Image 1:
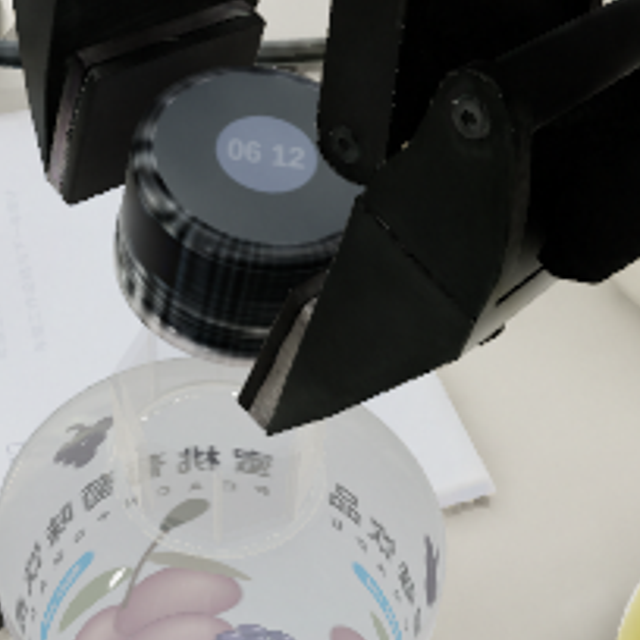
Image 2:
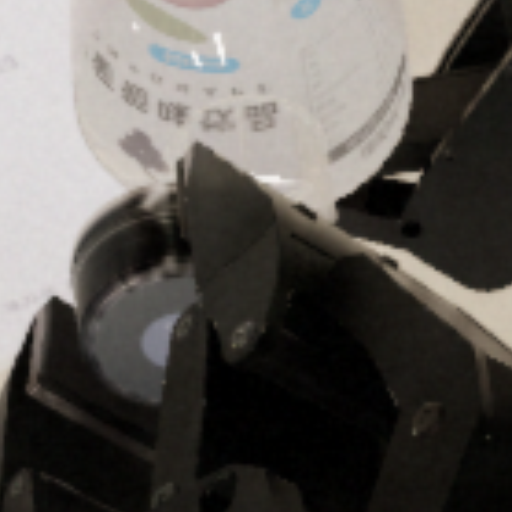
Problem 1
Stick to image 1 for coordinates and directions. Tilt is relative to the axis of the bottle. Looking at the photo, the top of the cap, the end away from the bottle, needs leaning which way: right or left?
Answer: left
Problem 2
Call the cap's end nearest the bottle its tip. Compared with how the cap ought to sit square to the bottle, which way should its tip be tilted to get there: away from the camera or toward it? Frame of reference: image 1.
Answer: Toward it
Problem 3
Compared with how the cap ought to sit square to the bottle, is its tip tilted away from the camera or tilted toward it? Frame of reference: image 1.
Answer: Away from the camera
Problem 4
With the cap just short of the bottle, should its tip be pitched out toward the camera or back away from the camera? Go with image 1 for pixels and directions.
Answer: Out toward the camera
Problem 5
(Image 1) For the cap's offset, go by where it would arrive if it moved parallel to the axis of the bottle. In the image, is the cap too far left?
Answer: No
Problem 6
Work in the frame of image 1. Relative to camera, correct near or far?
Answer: Near
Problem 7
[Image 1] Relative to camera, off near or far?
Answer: Far
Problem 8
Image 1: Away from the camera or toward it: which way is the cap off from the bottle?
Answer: away
